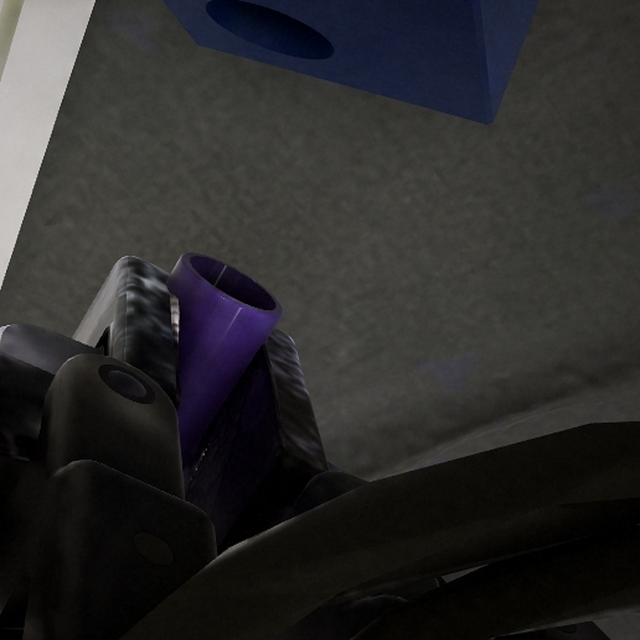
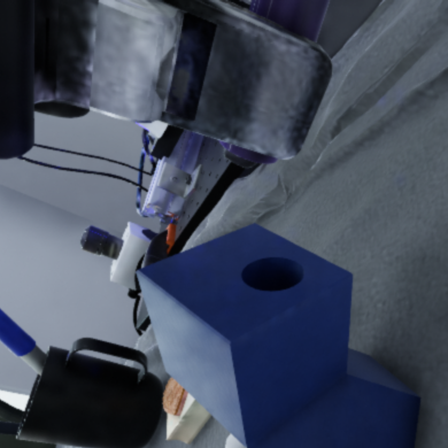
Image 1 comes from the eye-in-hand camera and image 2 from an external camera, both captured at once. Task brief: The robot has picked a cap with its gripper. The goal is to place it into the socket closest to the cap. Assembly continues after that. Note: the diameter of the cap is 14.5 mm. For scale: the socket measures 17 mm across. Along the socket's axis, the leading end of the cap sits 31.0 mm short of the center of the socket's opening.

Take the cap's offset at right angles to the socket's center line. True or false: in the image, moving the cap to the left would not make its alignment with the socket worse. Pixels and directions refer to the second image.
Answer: False
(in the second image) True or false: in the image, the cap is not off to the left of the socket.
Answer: False
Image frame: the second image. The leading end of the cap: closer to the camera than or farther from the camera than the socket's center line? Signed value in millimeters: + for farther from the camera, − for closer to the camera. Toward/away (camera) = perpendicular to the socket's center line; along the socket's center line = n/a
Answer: 5.9
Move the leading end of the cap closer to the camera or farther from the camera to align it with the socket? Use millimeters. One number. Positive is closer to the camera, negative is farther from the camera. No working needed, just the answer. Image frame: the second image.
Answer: 5.9
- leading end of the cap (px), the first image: (233, 282)
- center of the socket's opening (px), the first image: (269, 30)
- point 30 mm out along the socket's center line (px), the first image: (184, 256)
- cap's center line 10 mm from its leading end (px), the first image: (194, 348)
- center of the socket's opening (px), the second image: (273, 273)
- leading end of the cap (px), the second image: (248, 149)
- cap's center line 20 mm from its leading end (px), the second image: (274, 57)
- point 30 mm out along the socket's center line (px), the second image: (265, 161)
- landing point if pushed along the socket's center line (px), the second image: (258, 262)
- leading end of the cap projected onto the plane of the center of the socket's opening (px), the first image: (322, 46)
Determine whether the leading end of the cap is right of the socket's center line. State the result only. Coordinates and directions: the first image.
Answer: yes
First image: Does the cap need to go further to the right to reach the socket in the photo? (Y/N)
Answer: N
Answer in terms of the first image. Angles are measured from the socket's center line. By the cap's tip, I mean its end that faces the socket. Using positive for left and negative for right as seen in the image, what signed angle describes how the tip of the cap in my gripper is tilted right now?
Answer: -9°
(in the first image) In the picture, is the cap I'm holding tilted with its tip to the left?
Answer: No
